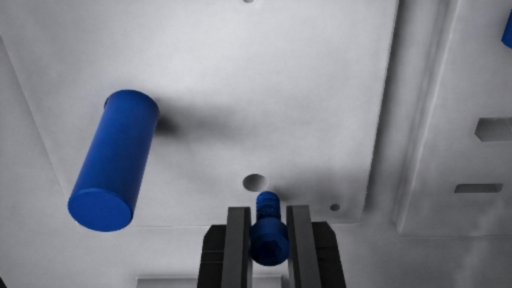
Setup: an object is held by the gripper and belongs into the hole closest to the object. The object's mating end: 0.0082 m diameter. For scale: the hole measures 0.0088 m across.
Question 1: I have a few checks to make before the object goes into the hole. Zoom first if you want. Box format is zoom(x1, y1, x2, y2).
zoom(180, 148, 320, 288)
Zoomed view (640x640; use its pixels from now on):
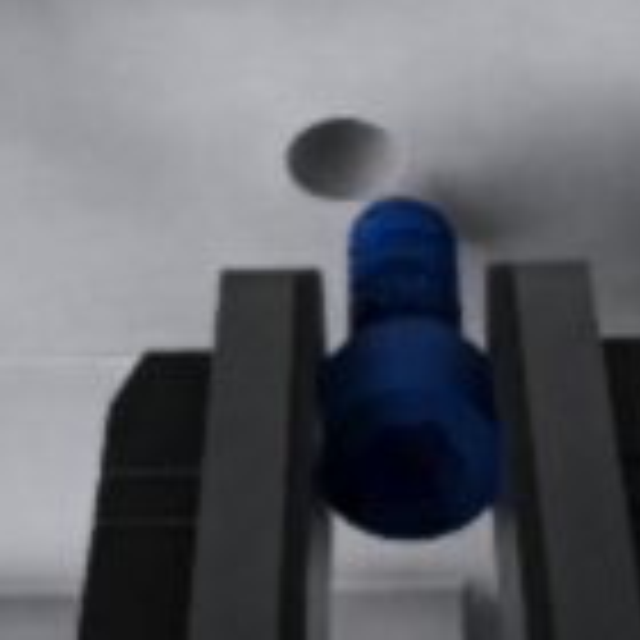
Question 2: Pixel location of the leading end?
(402, 240)
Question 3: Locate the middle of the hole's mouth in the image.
(345, 161)
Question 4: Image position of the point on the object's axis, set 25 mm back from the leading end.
(409, 437)
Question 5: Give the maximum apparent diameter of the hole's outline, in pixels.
114 px
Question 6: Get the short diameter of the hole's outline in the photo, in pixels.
81 px
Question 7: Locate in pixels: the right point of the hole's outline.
(403, 161)
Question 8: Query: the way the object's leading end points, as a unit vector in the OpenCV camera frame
[0.00, -0.43, 0.90]
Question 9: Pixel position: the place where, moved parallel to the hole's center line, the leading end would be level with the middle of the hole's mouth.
(401, 198)
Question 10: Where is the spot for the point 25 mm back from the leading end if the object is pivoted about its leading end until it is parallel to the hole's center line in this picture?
(408, 507)
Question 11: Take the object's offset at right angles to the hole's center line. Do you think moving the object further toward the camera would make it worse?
No
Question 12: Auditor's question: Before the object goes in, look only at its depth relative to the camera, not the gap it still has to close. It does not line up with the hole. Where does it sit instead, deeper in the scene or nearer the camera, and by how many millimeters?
Deeper in the scene, 4.2 mm
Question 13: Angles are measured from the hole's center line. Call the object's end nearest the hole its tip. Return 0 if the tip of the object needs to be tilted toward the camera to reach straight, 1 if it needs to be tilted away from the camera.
0
